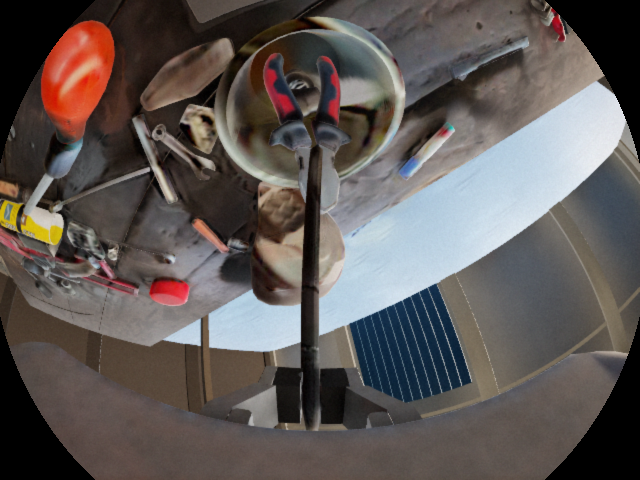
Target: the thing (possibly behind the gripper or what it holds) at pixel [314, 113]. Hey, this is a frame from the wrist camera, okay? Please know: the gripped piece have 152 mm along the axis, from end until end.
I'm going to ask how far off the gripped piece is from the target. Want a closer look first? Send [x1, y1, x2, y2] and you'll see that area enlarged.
[170, 0, 460, 290]
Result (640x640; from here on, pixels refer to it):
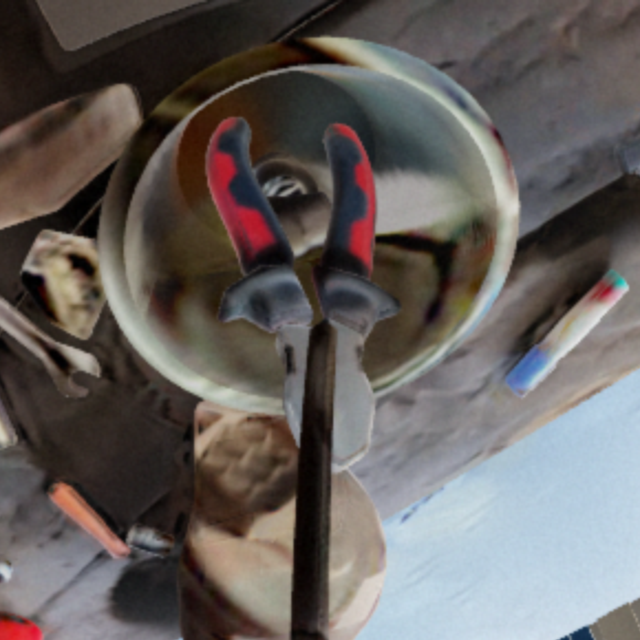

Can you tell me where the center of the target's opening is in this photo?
(318, 251)

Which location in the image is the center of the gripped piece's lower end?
(323, 333)

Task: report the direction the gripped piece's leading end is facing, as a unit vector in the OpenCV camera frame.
[0.01, -0.92, 0.40]

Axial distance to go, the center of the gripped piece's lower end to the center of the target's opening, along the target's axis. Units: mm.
4 mm

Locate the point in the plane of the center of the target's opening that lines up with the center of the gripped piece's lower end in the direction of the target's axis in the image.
(320, 326)

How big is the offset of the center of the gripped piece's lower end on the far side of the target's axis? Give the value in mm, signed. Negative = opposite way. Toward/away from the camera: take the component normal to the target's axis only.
22

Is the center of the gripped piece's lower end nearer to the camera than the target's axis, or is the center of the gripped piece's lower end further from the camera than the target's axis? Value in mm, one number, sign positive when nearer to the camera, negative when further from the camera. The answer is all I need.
-22

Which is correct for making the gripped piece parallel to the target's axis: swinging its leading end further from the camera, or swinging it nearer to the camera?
Further

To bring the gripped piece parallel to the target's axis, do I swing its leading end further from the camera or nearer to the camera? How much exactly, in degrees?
Further, 9 deg

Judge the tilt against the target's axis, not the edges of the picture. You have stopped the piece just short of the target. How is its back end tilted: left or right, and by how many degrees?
Left, 15°

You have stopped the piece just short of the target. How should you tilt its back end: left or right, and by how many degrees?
Right, 15°

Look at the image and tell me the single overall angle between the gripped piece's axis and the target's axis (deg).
17 deg
